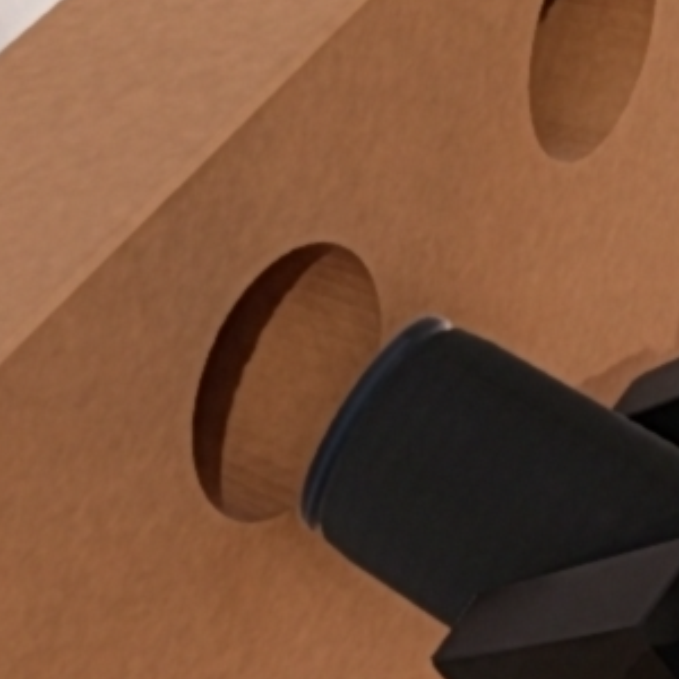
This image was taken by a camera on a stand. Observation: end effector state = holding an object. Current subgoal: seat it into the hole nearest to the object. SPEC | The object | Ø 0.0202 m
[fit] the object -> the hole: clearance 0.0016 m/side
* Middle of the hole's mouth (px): (293, 385)
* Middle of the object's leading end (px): (369, 420)
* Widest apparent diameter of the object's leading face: 249 px
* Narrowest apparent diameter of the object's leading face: 60 px
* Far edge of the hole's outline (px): (363, 414)
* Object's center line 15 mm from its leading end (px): (536, 523)
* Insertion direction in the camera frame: [-0.72, -0.32, 0.61]
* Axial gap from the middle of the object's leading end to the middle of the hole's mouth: 6 mm
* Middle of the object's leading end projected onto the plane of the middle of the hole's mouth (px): (311, 397)

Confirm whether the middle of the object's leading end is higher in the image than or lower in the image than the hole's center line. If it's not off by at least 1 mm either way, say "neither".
neither

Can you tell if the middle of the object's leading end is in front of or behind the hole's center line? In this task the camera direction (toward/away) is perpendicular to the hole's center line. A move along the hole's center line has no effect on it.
Behind

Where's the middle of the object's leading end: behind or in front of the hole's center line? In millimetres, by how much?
Behind, 3 mm

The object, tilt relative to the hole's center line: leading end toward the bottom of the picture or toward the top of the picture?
Up

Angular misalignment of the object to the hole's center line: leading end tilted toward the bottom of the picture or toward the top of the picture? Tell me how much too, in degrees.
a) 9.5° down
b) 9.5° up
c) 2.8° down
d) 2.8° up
b

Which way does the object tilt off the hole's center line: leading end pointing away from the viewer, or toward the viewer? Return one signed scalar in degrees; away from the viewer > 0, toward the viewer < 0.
-16.4

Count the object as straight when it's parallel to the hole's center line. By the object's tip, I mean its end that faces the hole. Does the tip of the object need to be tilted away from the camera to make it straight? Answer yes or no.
yes
